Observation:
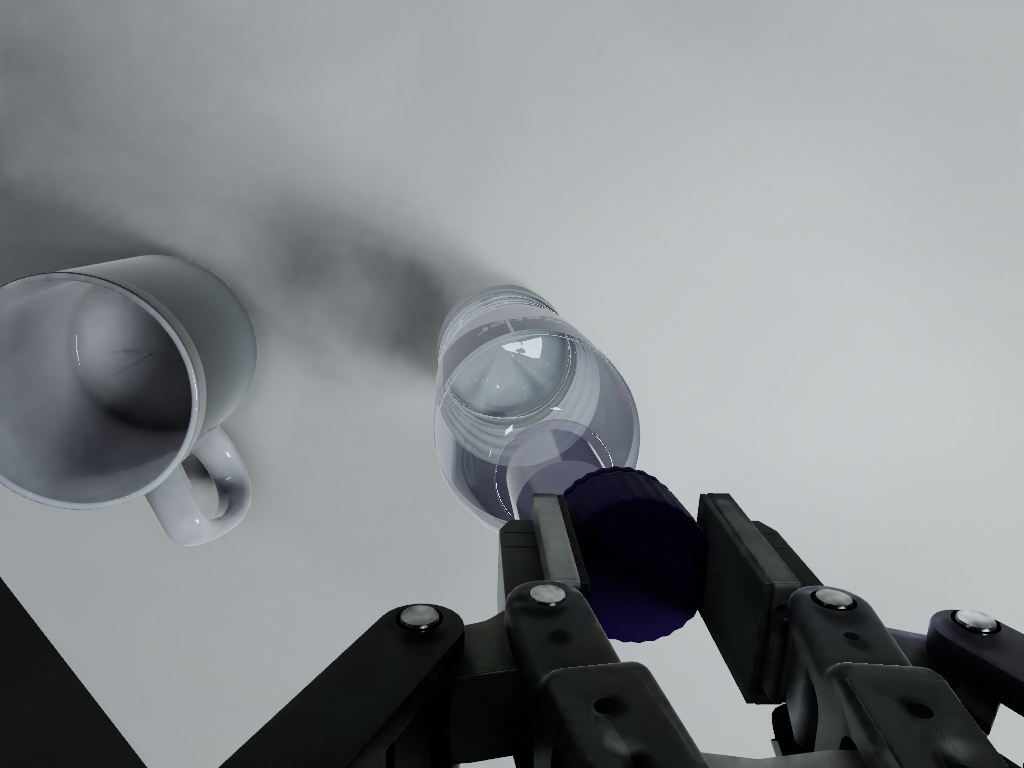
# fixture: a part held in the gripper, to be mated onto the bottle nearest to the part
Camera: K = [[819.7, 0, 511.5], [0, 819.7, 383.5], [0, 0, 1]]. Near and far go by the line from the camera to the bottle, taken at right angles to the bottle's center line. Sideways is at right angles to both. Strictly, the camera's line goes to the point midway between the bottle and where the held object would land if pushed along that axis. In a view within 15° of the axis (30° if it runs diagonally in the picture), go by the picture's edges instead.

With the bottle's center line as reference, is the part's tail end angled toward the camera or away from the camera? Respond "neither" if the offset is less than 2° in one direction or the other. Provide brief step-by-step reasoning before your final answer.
Leading end at [615, 530]
20 mm back along its center line: [633, 563]
If it were straight, that would be at [635, 570]
The difference has a component of 7.1 px toward the camera
At about 4.62 px/mm, that's 7.1 / 4.62 = 1.5 mm
Its tail end leans asin(1.5 / 20) = 4° that way, so its leading end points away from the camera
Answer: toward

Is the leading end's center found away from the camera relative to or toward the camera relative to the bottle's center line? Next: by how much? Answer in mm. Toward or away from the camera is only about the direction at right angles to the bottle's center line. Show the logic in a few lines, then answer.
Leading end at [615, 530], bottle at [555, 478]
Gap along the axis ≈ 30.5 mm
Pushed straight on, it lands at [590, 484]
Its miss has a component of 19.9 px away from the camera
Scale that way ≈ 3.66 px/mm
Offset = 19.9 / 3.66 = 5.4 mm
Answer: away, 5.4 mm

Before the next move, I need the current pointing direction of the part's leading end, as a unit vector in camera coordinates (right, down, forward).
[-0.06, -0.15, 0.99]

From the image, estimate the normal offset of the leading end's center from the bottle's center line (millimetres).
9.3 mm
